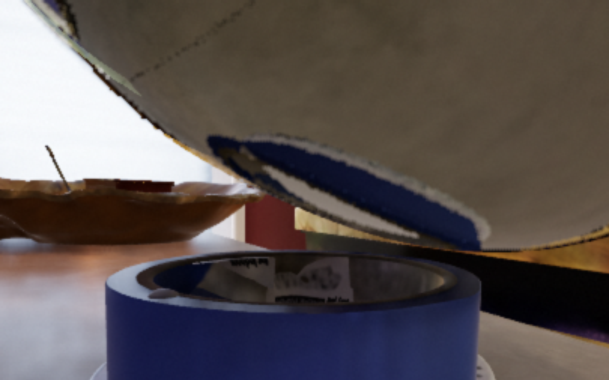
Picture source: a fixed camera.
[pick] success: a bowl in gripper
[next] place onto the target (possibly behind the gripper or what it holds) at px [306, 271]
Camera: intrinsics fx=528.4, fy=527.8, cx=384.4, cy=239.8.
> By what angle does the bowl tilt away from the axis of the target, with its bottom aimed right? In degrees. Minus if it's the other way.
-23
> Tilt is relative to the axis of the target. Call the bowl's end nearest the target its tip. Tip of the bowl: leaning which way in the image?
Left
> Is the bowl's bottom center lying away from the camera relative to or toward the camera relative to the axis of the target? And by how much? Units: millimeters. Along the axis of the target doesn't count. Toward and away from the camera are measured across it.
Hard to tell from this view: somewhere between 10.0 mm toward and 1.0 mm away. A closer look or another angle would help.
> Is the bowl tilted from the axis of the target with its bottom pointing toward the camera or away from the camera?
Away
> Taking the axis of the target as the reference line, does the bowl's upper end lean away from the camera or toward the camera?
Toward
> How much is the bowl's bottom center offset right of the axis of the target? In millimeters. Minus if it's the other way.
-2.6
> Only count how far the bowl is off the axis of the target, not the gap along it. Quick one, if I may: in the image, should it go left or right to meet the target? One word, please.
right
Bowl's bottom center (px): (297, 157)
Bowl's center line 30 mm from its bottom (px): (350, 41)
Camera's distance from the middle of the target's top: 14.4 cm
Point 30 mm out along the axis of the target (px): (308, 158)
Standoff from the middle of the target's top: 29.8 mm
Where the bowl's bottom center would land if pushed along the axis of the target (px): (295, 276)
